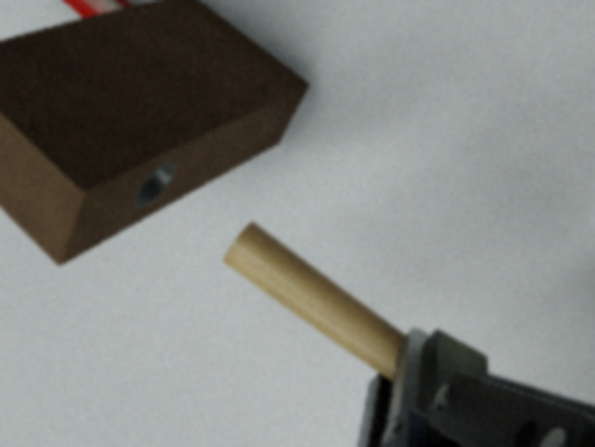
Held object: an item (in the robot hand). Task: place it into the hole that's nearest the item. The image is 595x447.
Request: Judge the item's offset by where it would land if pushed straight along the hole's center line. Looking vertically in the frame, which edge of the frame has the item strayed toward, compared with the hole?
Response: The top edge
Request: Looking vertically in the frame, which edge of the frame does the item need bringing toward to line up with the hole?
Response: The bottom edge
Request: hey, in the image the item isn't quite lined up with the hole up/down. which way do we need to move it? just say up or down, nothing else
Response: down
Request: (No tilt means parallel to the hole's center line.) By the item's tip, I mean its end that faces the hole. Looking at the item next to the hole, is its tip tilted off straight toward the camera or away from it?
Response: Its tip is tilted off toward the camera.
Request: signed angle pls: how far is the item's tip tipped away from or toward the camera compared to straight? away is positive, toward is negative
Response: -6°
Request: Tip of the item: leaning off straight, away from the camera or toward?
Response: Toward
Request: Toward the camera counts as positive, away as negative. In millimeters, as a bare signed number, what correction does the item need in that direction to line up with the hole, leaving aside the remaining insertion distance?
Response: -7
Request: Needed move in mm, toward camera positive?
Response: -7 mm
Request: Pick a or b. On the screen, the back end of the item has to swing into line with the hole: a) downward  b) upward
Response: a
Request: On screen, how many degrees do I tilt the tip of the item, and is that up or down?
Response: 3°, up
